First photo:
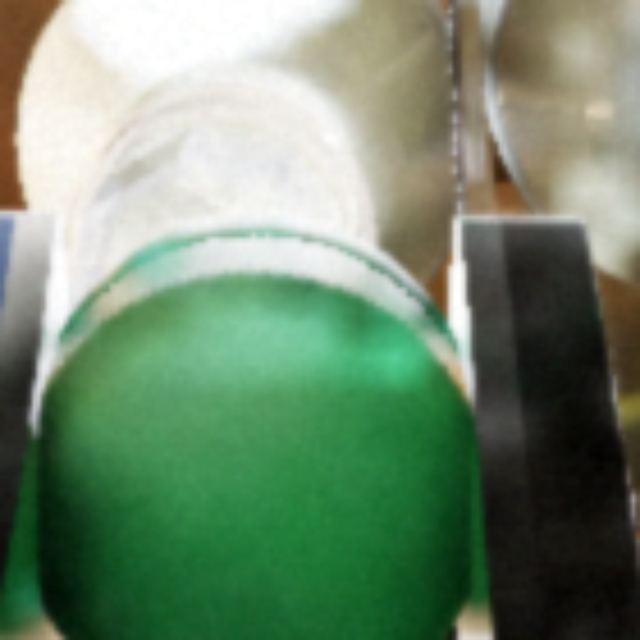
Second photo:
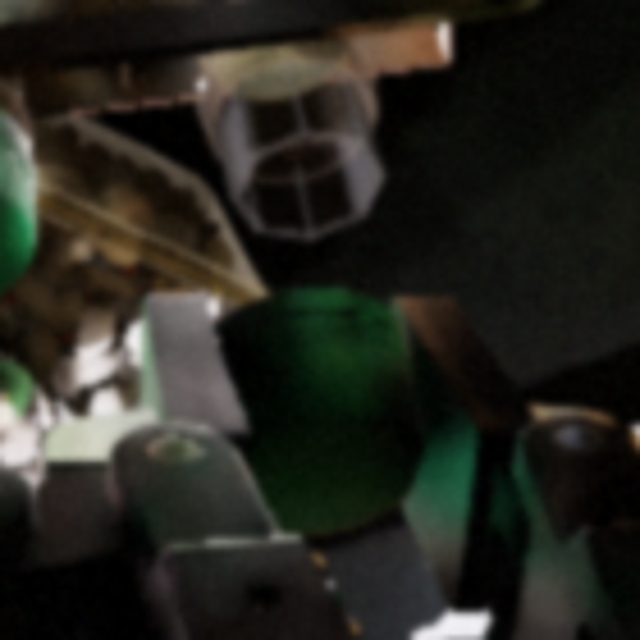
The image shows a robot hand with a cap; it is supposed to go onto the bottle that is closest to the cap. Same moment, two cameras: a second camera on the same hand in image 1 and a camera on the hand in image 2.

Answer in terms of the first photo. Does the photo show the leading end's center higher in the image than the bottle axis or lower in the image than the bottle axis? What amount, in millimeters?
0.4 mm lower

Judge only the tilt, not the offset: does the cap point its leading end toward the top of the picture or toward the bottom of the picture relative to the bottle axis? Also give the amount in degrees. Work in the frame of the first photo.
1° down
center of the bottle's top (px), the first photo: (205, 295)
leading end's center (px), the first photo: (258, 415)
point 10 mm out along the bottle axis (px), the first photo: (194, 330)
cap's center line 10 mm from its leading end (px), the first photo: (255, 467)
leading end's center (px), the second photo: (301, 355)
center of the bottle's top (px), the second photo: (306, 186)
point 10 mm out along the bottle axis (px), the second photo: (319, 242)
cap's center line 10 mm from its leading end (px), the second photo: (311, 424)
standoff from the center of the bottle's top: 28.3 mm
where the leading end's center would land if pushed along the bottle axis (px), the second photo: (268, 185)
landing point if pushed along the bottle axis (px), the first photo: (275, 300)

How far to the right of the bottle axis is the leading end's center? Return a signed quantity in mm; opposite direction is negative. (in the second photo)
-4.9

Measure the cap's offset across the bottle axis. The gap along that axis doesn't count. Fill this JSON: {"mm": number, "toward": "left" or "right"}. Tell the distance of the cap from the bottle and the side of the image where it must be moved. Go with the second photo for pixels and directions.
{"mm": 4.9, "toward": "right"}
